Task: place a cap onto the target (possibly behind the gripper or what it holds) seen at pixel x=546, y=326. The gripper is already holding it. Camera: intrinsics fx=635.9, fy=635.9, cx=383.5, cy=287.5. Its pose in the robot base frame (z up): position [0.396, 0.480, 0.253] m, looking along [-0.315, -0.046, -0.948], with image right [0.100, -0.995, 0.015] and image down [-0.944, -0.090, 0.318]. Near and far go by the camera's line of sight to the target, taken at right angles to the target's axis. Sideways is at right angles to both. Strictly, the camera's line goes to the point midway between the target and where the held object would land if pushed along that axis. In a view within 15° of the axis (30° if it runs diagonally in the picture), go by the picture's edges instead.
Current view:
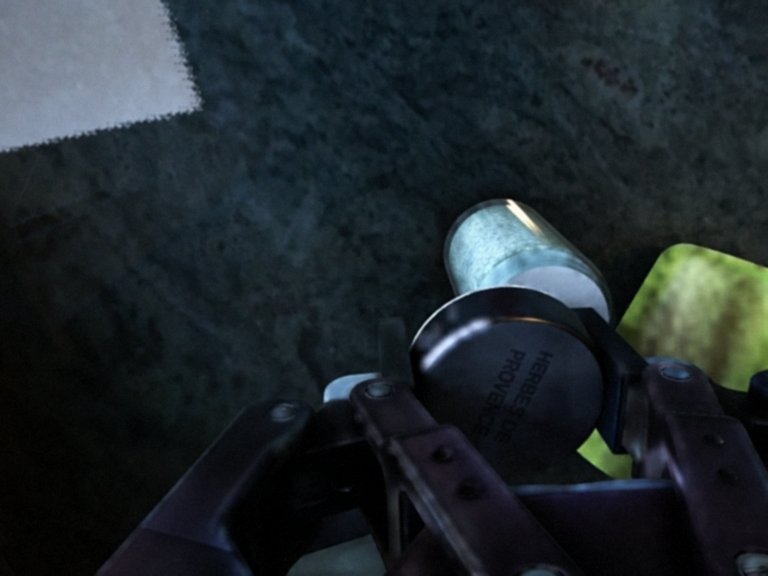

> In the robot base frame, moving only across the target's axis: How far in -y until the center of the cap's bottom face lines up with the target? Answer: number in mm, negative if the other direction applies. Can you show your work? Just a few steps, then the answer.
Move right ≈ 16.5 mm, along [0.59, -0.81, 0.00]
Move away from the camera ≈ 11.7 mm, along [-0.81, -0.59, 0.00]
y: 16.5 × -0.81 + 11.7 × -0.59 = -20.3 mm
Answer: +20.3
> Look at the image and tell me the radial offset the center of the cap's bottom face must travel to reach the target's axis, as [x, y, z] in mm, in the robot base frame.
[0.2, -20.3, 0.0]
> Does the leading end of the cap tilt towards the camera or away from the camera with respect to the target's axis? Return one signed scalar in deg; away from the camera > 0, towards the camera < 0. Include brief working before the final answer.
If it were straight, the cap would be seen about 28° from end-on
It's seen about 34° from end-on
Its back end leans 34 - 28 = 6° away from the camera, so its leading end points towards the camera
Answer: -6
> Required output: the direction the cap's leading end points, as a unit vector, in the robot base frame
[0.12, 0.02, -0.99]
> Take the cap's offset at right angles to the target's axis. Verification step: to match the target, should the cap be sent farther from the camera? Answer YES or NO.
YES
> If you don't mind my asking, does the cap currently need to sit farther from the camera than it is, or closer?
farther
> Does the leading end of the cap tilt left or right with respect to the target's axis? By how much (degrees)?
3 degrees right
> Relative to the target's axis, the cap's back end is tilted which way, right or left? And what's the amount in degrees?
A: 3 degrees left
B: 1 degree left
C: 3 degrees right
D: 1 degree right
A
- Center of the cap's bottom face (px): (497, 368)
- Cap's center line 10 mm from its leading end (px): (505, 391)
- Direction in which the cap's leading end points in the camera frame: [-0.02, -0.43, 0.90]
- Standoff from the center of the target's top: 31.3 mm
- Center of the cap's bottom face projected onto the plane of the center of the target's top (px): (477, 320)
